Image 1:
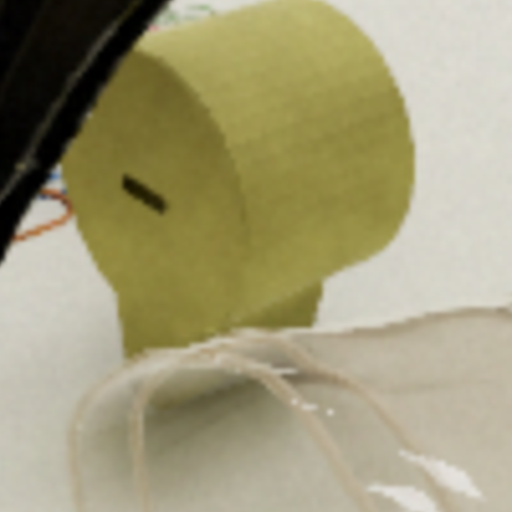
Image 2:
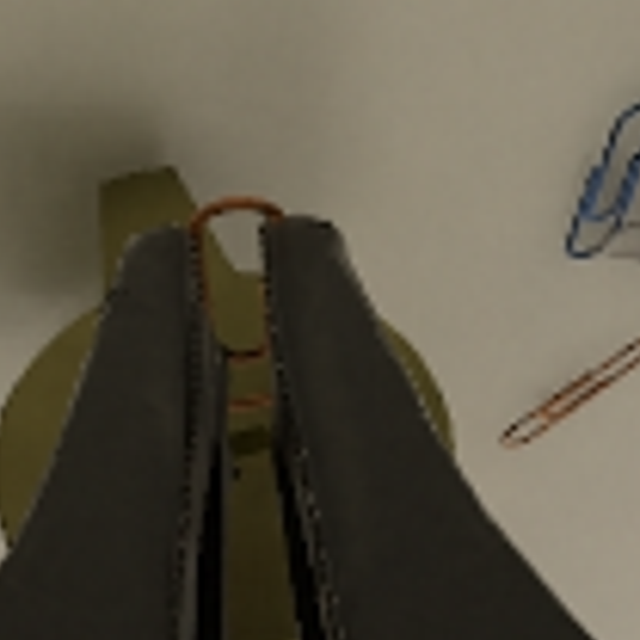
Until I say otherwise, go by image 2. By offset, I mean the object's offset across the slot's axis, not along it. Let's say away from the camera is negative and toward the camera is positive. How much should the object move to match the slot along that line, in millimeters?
-2 mm

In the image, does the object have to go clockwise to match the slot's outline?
No.

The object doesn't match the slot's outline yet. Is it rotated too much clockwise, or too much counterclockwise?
It's rotated too much clockwise.

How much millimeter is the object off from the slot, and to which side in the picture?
3 mm to the right

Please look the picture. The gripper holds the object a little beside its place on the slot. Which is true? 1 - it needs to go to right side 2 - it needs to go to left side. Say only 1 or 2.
2

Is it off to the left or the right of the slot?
right
